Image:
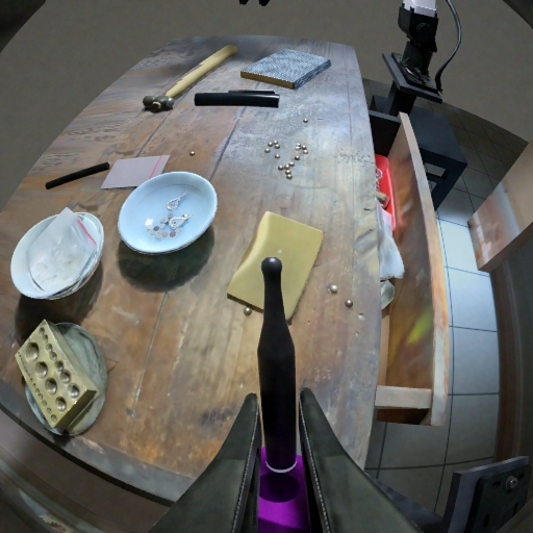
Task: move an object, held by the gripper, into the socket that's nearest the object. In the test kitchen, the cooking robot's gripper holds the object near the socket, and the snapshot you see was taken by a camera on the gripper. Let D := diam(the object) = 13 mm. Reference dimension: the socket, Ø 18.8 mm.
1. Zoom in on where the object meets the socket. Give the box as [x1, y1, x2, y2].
[180, 350, 360, 530]
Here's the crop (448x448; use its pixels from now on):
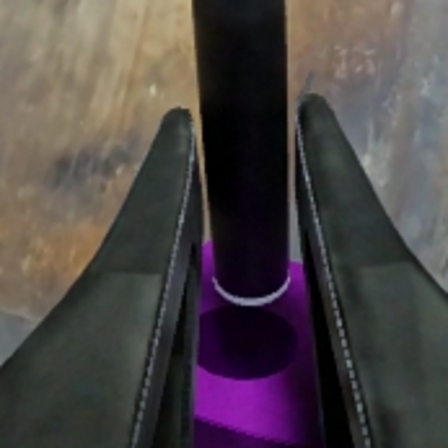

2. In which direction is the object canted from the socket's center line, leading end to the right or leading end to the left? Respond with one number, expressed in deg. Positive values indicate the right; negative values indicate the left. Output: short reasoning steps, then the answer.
Leading end at (252, 285)
50 mm back along its center line: (241, 50)
If it were straight, that would be at (277, 30)
The difference has a component of 33.7 px to the left
At about 7.0 px/mm, that's 33.7 / 7.0 = 4.8 mm
Its tail end leans asin(4.8 / 50) = 6° that way, so its leading end points to the right
Answer: 6

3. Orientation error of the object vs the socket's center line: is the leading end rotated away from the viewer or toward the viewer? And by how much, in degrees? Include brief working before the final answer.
If it were straight, the object would be seen about 49° from end-on
It's seen about 40° from end-on
Its tail end leans 49 - 40 = 9° toward the viewer, so its leading end points away from the viewer
Answer: 9° away

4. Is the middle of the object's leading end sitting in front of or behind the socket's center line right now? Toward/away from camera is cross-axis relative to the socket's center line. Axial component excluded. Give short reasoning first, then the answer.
Leading end at (252, 285), socket at (241, 340)
Gap along the axis ≈ 4.7 mm
Pushed straight in, it lands at (250, 303)
Its miss has a component of 38.2 px away from the viewer
Scale that way ≈ 3.74 px/mm
Offset = 38.2 / 3.74 = 10.2 mm
Answer: Behind
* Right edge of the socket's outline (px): (299, 344)
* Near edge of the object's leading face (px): (249, 310)
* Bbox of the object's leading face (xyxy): [217, 261, 287, 309]
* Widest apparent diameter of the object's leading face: 70 px
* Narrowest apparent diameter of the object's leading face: 48 px
